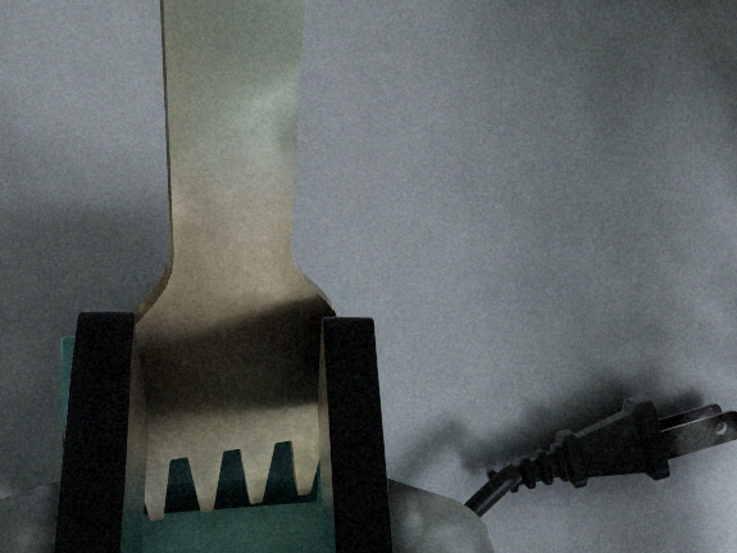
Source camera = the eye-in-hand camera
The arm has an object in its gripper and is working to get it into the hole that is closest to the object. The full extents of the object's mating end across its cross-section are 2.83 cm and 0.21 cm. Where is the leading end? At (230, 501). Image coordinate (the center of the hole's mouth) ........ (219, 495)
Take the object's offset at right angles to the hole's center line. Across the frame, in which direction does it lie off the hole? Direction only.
right
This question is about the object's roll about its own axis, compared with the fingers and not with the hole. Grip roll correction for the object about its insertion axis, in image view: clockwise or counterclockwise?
clockwise
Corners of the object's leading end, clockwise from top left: (146, 510), (307, 483), (311, 493), (149, 521)
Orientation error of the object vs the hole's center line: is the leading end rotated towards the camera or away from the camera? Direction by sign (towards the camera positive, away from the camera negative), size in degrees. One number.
-2
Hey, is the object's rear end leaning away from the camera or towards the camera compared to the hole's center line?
Towards
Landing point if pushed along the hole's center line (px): (230, 502)
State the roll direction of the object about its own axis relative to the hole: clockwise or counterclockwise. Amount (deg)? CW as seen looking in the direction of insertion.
Counterclockwise, 7 deg
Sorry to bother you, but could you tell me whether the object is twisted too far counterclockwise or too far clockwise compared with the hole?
Counterclockwise
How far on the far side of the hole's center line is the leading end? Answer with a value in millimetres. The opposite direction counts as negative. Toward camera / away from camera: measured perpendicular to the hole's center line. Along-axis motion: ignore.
-1.6
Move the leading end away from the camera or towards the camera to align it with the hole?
Away
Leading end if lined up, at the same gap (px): (219, 493)
